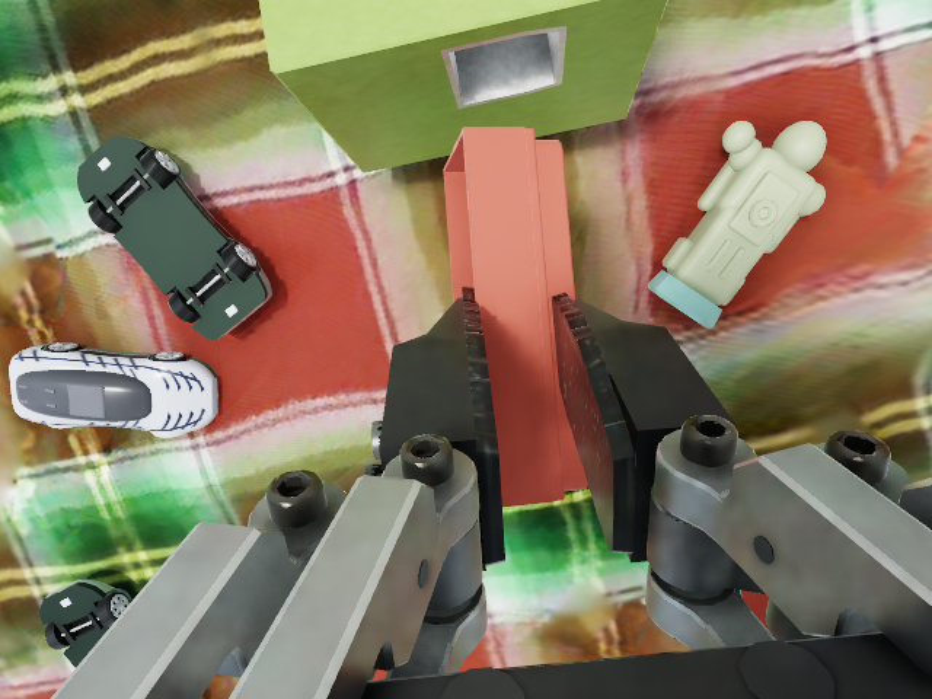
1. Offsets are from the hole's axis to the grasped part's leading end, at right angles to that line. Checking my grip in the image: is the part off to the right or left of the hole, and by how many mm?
Left, 4 mm
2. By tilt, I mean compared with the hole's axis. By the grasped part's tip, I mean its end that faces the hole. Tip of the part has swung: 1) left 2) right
2
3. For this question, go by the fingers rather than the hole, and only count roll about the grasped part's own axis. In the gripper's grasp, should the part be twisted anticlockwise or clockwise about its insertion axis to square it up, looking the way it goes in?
Anticlockwise
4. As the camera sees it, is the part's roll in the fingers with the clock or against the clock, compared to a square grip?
with the clock
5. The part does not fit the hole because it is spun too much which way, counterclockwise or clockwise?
clockwise
